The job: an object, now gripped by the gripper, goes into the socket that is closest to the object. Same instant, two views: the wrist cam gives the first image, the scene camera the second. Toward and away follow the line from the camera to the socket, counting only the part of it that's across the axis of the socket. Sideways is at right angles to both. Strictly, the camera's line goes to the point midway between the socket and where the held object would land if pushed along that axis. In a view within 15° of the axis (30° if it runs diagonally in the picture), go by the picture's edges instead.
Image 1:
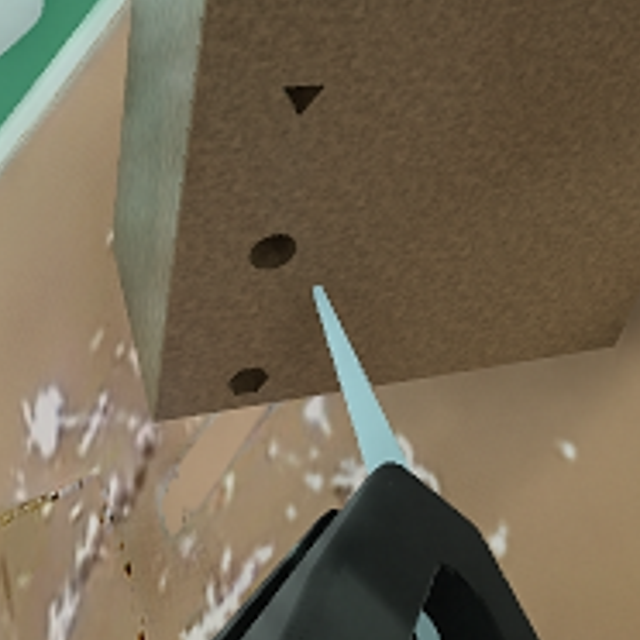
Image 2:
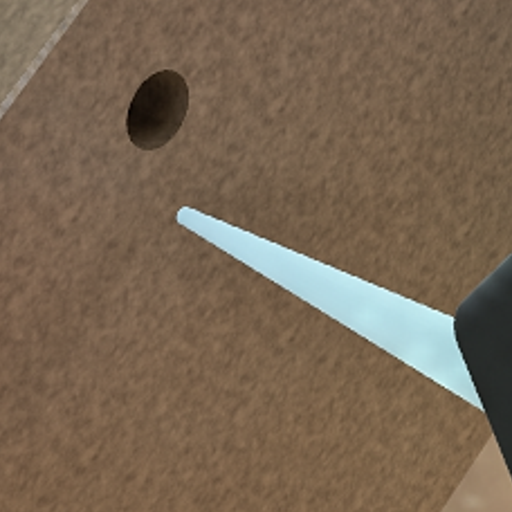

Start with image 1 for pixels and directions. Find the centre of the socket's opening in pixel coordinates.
(272, 252)

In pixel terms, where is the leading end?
(317, 289)

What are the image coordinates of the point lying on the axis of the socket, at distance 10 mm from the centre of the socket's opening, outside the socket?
(293, 308)

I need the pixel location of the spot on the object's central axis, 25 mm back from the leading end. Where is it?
(377, 443)

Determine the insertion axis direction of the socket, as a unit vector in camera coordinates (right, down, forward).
[-0.31, -0.58, 0.75]

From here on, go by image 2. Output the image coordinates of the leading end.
(183, 214)

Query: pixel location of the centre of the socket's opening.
(158, 110)

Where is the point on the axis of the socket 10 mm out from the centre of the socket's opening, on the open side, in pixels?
(248, 153)

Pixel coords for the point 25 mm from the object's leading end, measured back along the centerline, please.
(419, 336)

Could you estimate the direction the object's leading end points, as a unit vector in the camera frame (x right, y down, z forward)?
[-0.67, -0.30, 0.68]

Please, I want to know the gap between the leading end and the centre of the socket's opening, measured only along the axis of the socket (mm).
3.0 mm

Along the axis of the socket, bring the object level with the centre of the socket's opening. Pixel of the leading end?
(157, 201)

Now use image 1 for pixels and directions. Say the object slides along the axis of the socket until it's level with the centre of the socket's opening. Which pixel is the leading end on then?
(311, 272)

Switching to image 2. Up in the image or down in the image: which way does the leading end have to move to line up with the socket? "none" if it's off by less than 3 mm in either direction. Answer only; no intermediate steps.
Up

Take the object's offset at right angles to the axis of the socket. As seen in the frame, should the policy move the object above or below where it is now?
Above

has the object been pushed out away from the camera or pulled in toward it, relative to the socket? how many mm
pushed out away from the camera, 4.8 mm

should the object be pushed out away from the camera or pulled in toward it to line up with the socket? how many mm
pulled in toward the camera, 4.8 mm
